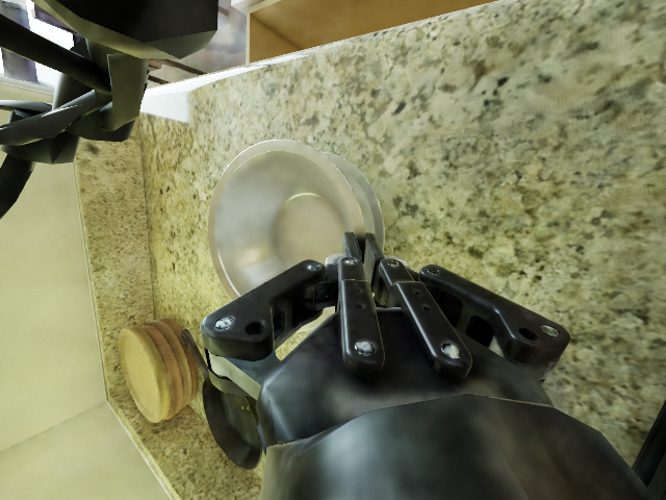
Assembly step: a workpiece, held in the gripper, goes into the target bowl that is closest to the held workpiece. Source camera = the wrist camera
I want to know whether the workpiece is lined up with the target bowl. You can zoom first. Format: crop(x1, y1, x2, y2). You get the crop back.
crop(200, 50, 460, 310)
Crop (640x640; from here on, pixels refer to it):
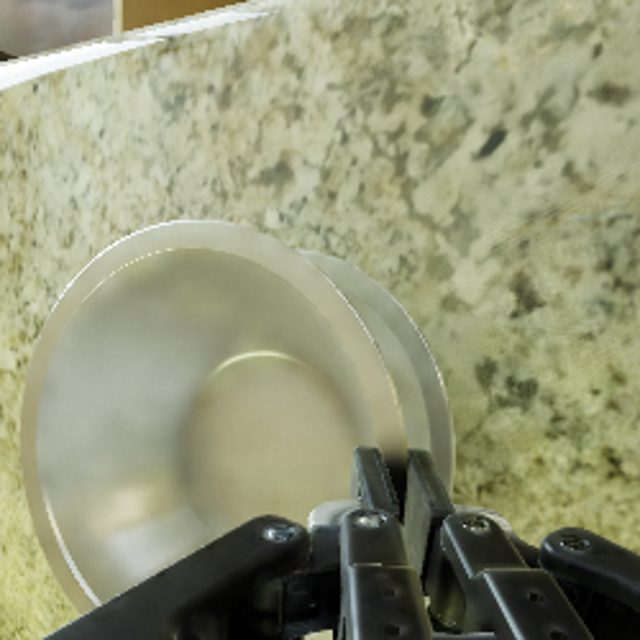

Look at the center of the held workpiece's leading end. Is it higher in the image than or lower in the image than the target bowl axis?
Lower

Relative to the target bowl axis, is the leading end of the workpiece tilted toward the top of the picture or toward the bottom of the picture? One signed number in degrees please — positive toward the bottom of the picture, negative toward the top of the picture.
0

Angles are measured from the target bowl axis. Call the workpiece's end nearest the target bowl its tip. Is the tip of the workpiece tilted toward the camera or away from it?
away

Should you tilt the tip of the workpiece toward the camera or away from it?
toward

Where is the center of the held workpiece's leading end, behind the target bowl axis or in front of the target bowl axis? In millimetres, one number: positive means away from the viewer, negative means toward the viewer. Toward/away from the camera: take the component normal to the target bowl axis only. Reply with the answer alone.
-0.1
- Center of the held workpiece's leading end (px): (267, 454)
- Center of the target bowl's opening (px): (277, 448)
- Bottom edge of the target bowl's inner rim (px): (303, 614)
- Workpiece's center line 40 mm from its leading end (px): (199, 465)
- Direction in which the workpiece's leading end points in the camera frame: [0.44, -0.13, 0.89]
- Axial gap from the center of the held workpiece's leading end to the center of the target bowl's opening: 6.1 mm
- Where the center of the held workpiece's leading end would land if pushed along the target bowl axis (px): (278, 452)
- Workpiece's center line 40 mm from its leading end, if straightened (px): (184, 467)
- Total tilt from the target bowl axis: 9°
